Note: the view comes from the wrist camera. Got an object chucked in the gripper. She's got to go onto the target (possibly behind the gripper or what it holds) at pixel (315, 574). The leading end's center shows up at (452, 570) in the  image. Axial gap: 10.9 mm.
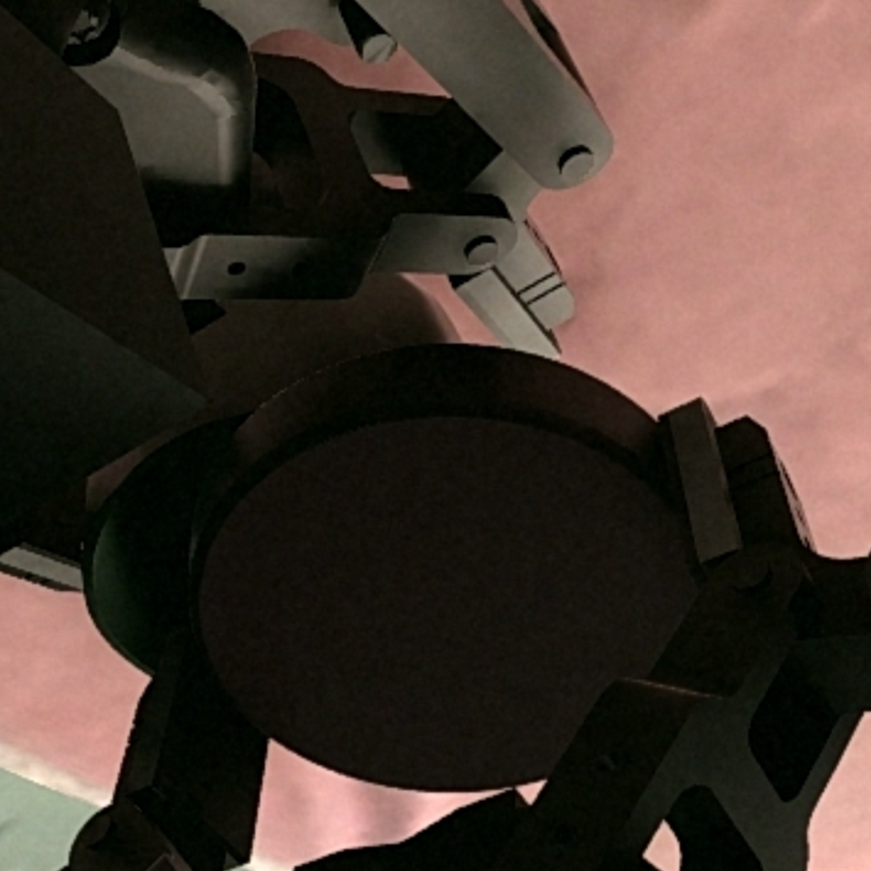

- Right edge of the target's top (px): (535, 531)
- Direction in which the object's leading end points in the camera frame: [-0.01, -0.64, 0.77]
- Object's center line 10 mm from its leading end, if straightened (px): (463, 617)
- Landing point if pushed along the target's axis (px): (440, 522)

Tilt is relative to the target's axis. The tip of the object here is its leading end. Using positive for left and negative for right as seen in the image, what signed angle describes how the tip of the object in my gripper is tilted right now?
-10°

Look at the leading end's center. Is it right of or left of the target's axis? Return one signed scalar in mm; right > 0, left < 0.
22.3

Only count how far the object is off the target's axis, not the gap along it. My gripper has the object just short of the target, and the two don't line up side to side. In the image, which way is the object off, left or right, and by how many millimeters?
Right, 22.3 mm

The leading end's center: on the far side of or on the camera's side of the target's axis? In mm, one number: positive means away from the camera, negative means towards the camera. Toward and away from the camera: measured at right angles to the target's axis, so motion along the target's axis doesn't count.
-6.6

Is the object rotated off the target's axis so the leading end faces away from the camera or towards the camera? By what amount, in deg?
9° away

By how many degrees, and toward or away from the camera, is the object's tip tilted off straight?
9 degrees, away from the camera.
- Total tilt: 13°
